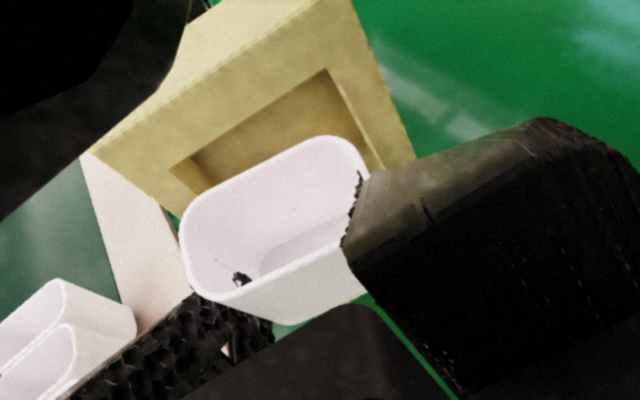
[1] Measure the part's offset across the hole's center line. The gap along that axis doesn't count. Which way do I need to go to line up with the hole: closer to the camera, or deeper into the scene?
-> Closer to the camera.
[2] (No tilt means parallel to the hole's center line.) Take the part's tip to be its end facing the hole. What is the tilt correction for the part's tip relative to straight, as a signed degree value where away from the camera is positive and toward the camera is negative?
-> +13°
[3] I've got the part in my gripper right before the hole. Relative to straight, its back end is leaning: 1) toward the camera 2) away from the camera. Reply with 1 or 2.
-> 2
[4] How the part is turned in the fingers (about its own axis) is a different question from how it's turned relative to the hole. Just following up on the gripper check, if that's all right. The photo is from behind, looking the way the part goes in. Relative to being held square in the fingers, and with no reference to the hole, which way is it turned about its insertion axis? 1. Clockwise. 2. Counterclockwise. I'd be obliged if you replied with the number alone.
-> 1
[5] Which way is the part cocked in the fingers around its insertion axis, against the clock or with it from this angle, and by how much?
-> With the clock, 9°
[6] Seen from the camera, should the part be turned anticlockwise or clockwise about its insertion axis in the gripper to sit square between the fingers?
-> Anticlockwise
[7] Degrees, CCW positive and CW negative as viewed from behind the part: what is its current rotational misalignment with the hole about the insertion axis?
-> -3°
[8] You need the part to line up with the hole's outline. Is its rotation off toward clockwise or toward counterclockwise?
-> It's off toward clockwise.
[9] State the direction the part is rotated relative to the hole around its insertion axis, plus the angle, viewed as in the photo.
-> clockwise, 3°
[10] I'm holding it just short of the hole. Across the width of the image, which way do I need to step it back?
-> To the right.
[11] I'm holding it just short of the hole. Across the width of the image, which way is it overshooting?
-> To the left.
